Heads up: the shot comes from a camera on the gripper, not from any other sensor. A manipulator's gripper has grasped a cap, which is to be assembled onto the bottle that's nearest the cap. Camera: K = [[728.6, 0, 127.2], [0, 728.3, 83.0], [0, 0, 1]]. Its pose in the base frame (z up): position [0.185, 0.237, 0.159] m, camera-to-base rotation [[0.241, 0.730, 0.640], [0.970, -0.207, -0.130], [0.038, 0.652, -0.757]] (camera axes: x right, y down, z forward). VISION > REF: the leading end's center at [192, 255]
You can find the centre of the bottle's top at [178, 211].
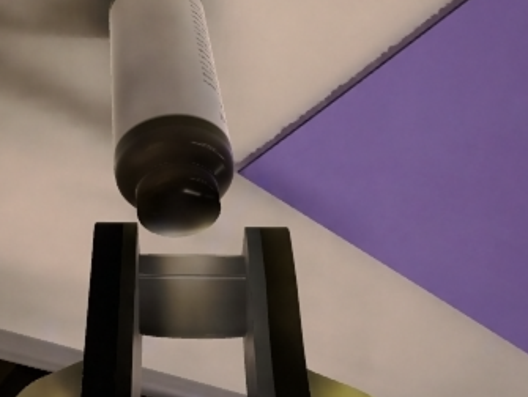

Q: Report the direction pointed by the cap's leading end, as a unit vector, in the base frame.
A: [-0.55, 0.18, -0.82]

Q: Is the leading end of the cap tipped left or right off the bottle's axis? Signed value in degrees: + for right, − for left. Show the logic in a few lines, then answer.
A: Leading end at [192, 255]
10 mm back along its center line: [193, 313]
If it were straight, that would be at [198, 303]
The difference has a component of 6.4 px left
At about 5.77 px/mm, that's 6.4 / 5.77 = 1.1 mm
Its rear end leans asin(1.1 / 10) = 6° that way, so its leading end points right
Answer: +6

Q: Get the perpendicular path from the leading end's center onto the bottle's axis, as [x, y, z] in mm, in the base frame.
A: [-0.9, -1.5, 0.0]

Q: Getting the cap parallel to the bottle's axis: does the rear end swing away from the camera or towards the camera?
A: Towards
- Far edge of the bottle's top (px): [182, 237]
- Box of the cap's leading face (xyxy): [133, 254, 252, 256]
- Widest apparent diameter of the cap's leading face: 119 px
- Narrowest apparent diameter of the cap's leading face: 2 px
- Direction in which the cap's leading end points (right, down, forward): [0.01, -0.97, 0.24]
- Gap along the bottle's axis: 9.8 mm
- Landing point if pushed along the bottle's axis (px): [187, 212]
